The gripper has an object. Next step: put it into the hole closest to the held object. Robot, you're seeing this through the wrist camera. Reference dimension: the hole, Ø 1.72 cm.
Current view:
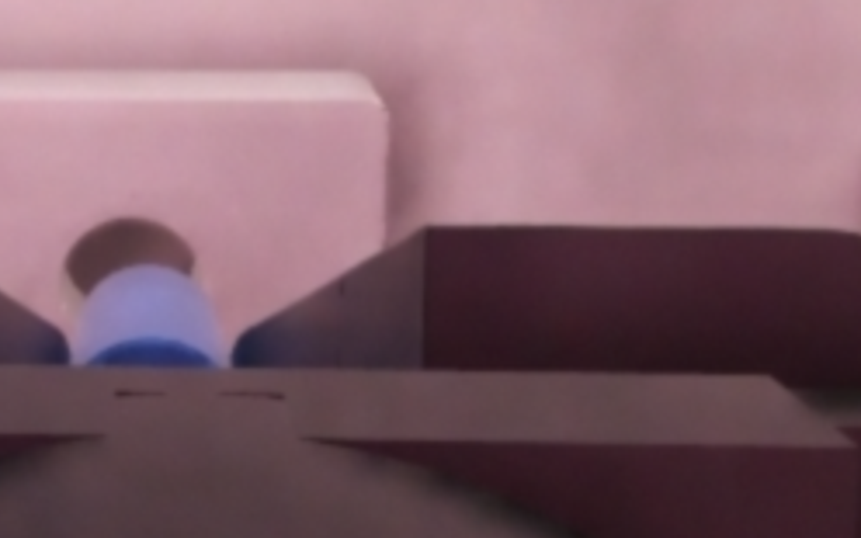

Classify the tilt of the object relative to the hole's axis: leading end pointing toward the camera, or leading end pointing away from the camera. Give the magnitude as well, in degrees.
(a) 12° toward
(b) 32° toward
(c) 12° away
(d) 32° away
c
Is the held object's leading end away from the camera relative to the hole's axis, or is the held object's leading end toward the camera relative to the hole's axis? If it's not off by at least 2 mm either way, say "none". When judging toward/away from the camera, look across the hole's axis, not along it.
none
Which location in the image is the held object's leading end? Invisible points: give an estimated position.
[148, 335]
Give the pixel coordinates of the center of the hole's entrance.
[130, 286]
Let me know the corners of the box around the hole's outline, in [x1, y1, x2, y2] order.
[59, 219, 200, 352]
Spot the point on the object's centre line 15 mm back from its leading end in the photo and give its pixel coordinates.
[148, 359]
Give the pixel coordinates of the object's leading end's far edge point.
[151, 406]
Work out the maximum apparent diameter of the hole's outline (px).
142 px
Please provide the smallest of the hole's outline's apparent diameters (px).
133 px
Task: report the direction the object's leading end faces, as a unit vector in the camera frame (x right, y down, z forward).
[0.04, -0.03, 1.00]
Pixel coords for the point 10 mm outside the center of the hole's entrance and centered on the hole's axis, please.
[131, 316]
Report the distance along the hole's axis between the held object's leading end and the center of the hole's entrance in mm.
20 mm
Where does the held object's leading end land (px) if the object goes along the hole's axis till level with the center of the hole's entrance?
[144, 274]
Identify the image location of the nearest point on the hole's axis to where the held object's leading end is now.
[132, 348]
